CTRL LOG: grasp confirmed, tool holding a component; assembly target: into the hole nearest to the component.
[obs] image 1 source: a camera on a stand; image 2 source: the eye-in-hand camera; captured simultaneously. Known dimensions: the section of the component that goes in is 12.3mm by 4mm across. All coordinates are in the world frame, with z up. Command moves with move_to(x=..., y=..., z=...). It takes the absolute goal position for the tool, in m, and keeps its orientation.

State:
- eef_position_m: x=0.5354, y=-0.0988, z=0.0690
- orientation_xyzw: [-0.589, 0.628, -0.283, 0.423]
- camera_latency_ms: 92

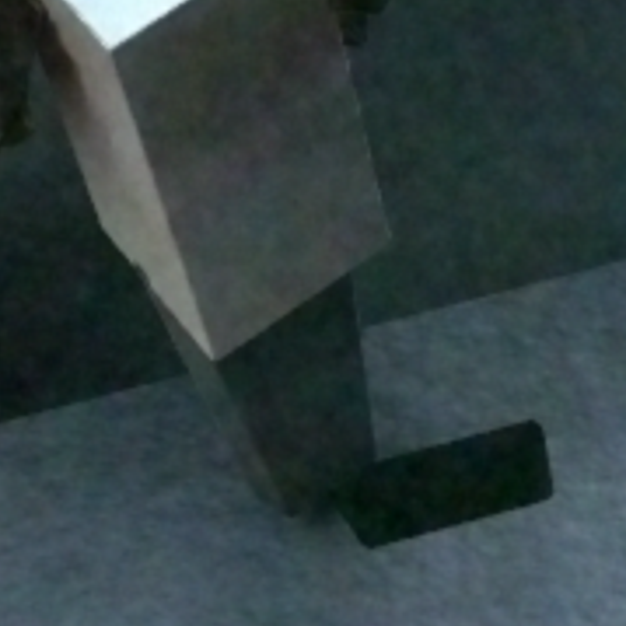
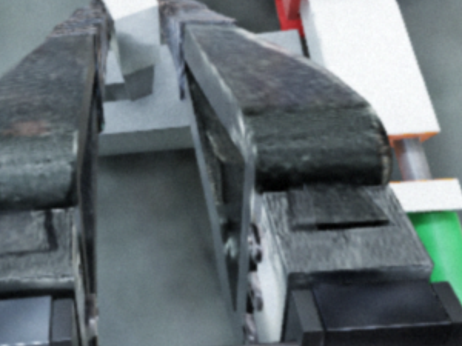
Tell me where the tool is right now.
x=0.5354, y=-0.0988, z=0.0690
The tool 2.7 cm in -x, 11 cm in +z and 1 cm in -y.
move_to(x=0.5084, y=-0.1088, z=0.1790)
